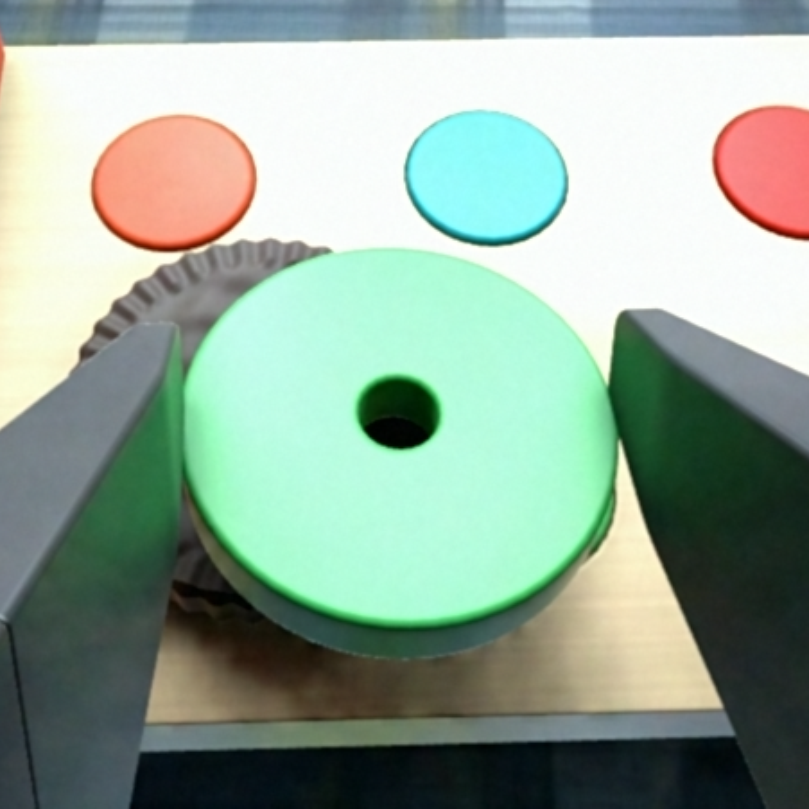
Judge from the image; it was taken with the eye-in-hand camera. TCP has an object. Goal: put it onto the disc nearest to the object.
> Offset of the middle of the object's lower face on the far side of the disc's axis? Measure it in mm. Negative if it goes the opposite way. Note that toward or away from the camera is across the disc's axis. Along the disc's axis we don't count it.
-9

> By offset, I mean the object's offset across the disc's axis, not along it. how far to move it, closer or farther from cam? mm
farther, 9 mm

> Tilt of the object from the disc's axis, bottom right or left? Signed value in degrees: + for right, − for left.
-1.5

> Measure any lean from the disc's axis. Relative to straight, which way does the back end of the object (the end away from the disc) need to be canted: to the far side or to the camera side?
Camera side

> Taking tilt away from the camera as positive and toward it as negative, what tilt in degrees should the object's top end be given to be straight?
-9.7°

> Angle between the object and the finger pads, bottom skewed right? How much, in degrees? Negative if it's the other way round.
0.0

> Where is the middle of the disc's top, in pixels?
(259, 403)

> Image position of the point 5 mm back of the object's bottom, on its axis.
(397, 426)

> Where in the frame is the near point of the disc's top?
(258, 604)

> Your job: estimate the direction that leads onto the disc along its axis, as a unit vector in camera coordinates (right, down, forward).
[-0.01, 0.52, 0.85]

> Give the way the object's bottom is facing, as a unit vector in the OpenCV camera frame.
[-0.03, 0.66, 0.75]

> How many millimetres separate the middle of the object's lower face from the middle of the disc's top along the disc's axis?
8 mm

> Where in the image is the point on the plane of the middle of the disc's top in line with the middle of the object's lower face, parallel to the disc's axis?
(390, 480)
